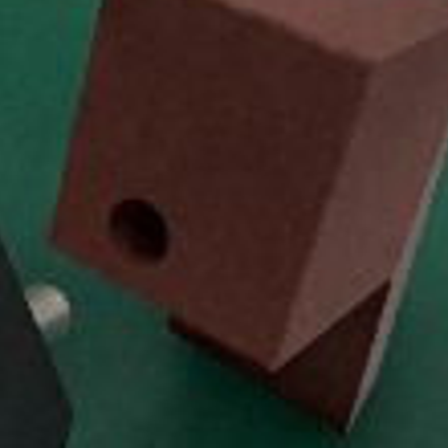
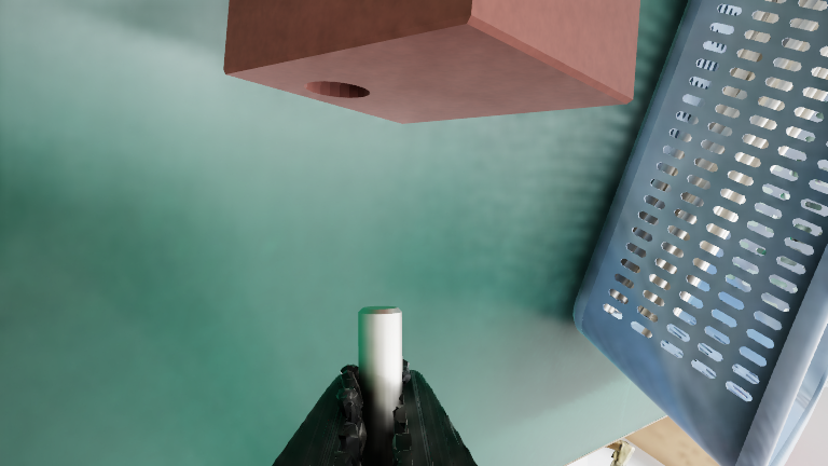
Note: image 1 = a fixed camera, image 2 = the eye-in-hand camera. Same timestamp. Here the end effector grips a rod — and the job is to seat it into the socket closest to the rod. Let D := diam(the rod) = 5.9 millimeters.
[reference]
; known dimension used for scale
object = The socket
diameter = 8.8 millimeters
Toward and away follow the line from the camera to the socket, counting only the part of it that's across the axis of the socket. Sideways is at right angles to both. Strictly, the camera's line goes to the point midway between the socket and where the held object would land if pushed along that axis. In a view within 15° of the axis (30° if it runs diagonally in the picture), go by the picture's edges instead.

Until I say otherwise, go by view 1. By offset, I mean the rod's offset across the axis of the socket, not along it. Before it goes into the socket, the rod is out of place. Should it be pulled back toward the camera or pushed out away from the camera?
Pushed out
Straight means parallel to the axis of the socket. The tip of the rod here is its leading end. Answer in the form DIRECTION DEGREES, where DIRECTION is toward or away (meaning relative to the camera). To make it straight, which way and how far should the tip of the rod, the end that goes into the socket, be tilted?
toward 5
